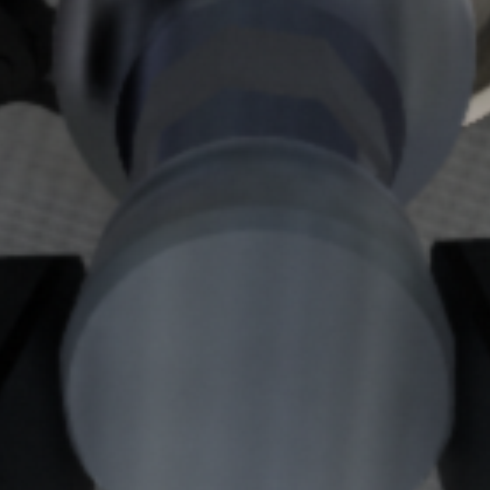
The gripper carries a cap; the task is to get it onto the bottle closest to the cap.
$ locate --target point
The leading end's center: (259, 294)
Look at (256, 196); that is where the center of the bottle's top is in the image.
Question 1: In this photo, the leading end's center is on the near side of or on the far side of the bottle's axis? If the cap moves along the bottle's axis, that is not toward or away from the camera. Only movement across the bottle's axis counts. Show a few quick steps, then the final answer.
Leading end at (259, 294), bottle at (256, 196)
Gap along the axis ≈ 4.8 mm
Pushed straight on, it lands at (260, 265)
Its miss has a component of 69.2 px to the far side
Scale that way ≈ 8.98 px/mm
Offset = 69.2 / 8.98 = 7.7 mm
Answer: far side

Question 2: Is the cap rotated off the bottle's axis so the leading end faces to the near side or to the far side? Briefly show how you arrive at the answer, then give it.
If it were straight, the cap would be seen about 35° from end-on
It's seen about 29° from end-on
Its rear end leans 35 - 29 = 6° to the near side, so its leading end points to the far side
Answer: far side

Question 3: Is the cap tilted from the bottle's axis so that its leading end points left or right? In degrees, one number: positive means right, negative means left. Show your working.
Leading end at (259, 294)
10 mm back along its center line: (258, 355)
If it were straight, that would be at (256, 365)
The difference has a component of 2.0 px right
At about 12.05 px/mm, that's 2.0 / 12.05 = 0.2 mm
Its rear end leans asin(0.2 / 10) = 1° that way, so its leading end points left
Answer: -1
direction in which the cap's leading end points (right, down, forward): [0.01, -0.29, 0.96]
